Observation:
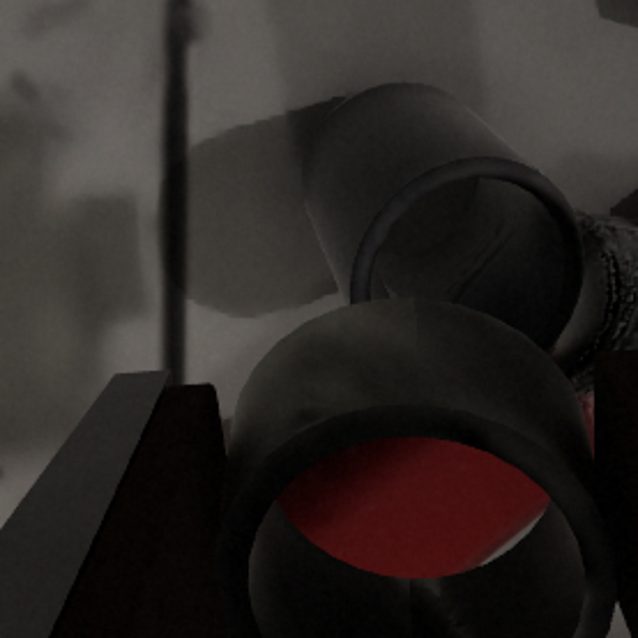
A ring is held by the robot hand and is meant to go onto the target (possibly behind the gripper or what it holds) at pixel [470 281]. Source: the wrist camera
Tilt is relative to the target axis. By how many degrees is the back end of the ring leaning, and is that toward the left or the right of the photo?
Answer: 10°, toward the left.
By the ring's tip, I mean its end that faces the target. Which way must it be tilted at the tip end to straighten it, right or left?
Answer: left
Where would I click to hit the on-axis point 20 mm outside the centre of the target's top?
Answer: (526, 352)
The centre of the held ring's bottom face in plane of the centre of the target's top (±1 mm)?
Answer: No
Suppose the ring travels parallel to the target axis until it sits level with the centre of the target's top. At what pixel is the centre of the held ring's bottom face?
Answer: (334, 294)
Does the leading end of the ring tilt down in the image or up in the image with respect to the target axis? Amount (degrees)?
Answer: Up, 1°
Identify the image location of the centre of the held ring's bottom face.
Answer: (412, 454)
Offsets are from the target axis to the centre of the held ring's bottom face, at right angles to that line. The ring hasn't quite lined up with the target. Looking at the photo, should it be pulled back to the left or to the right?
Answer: It should be pulled back to the right.
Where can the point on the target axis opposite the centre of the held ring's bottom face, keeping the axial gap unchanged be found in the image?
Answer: (589, 431)
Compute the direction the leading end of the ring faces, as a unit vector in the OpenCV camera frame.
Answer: [-0.08, -0.50, 0.86]
